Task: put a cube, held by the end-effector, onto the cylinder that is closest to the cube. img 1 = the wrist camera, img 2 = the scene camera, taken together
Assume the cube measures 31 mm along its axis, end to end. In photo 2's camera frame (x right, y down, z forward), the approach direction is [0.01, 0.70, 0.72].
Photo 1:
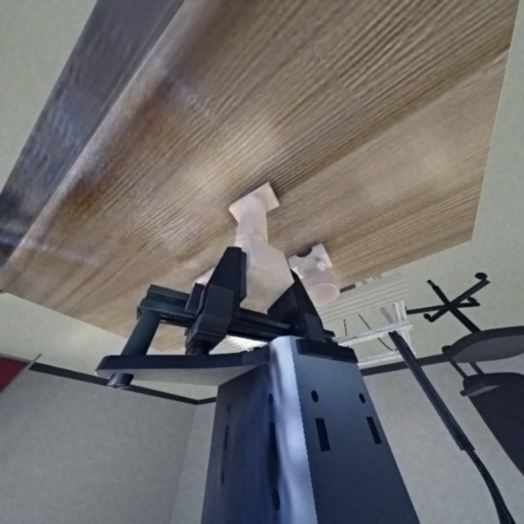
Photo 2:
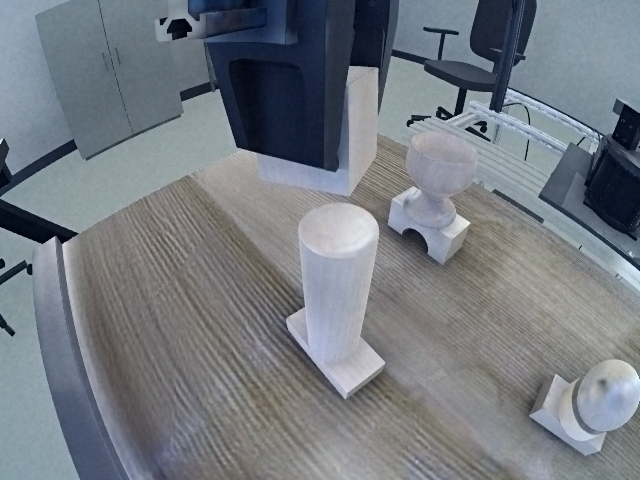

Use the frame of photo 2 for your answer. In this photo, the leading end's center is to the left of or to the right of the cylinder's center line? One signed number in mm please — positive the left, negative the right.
6.1

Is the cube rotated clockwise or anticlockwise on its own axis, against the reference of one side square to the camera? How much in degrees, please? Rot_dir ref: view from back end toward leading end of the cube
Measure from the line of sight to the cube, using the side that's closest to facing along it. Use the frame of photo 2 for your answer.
clockwise, 25.3°

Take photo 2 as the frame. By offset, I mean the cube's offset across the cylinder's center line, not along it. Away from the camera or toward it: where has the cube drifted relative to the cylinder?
Away from it

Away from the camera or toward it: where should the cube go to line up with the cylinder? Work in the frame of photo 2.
Toward it

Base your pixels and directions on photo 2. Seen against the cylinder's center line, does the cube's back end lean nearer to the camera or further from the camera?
further

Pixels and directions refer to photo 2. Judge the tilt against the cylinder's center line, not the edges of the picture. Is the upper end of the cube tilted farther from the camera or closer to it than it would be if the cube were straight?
farther

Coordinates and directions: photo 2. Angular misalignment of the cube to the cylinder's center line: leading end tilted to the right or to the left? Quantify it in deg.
right, 2.4°

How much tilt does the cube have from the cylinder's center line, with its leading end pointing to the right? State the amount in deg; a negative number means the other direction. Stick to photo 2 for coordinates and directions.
2.4
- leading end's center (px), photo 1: [256, 259]
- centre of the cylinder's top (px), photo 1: [251, 247]
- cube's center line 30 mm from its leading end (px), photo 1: [260, 289]
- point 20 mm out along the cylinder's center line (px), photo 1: [249, 262]
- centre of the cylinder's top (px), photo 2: [338, 226]
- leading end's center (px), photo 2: [321, 166]
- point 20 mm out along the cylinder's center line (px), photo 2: [340, 181]
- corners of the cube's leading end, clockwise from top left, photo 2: [260, 180], [301, 145], [377, 156], [349, 197]
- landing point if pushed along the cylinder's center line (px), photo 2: [322, 218]
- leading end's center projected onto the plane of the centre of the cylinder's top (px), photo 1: [256, 242]
